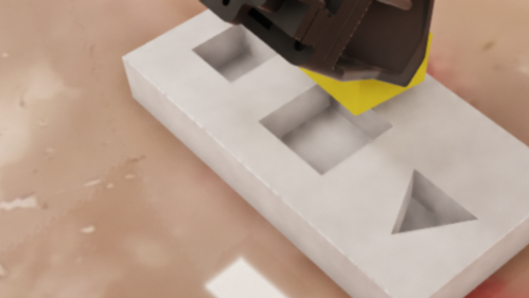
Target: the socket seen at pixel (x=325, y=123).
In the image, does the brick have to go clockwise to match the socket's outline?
No.
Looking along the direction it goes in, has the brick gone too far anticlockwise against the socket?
No
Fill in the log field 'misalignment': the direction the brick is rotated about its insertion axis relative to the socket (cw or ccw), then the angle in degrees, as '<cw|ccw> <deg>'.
cw 3
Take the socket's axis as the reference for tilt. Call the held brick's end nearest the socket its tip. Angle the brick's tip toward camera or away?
away
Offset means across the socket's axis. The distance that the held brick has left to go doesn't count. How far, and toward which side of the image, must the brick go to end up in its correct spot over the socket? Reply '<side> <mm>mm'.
left 12mm
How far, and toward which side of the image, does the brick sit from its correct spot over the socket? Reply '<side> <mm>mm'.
right 12mm
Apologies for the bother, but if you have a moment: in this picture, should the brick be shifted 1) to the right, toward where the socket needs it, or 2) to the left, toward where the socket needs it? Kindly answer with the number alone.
2
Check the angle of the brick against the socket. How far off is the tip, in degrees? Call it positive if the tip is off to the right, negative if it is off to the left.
-4°
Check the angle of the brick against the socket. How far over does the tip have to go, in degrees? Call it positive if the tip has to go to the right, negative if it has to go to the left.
+4°
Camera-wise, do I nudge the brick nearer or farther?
nearer
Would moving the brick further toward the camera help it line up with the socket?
Yes
